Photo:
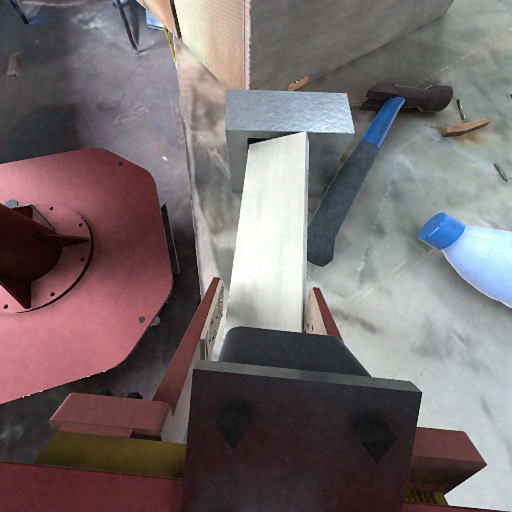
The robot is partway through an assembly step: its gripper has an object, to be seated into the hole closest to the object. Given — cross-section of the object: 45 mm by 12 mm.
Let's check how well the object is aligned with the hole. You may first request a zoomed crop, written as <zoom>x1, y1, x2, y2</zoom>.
<zoom>140, 80, 430, 370</zoom>
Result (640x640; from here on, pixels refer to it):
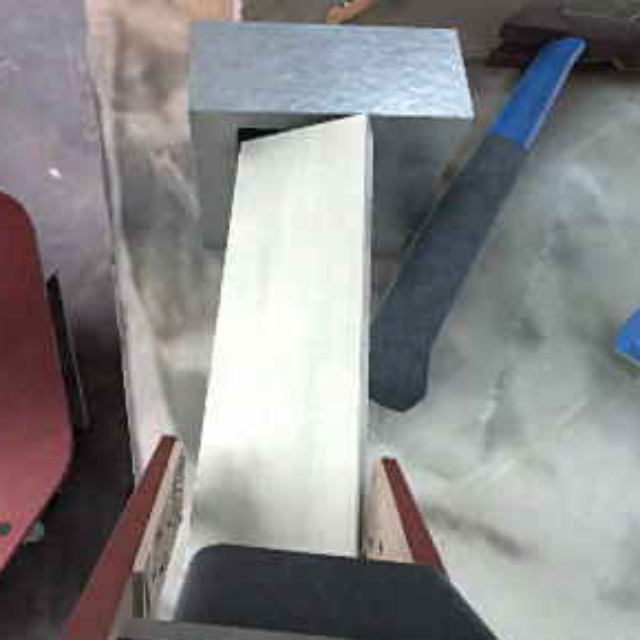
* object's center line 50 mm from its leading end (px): (296,262)
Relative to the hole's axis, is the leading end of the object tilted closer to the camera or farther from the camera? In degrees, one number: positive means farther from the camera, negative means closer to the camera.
1
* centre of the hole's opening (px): (303,147)
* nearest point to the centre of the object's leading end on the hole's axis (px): (303,152)
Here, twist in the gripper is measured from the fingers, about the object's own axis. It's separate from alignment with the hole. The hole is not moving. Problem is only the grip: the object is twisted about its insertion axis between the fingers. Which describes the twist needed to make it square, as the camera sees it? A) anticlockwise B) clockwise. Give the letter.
B
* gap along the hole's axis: 3 mm
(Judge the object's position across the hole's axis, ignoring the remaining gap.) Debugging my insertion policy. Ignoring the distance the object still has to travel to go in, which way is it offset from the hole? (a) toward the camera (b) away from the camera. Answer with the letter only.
a
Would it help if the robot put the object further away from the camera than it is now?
Yes
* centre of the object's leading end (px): (305,140)
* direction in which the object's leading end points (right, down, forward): [0.09, -0.94, 0.32]
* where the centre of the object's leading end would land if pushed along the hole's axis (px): (305,135)
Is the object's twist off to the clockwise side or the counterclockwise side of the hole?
counterclockwise
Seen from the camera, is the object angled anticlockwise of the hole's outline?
Yes
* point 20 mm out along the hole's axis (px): (305,191)
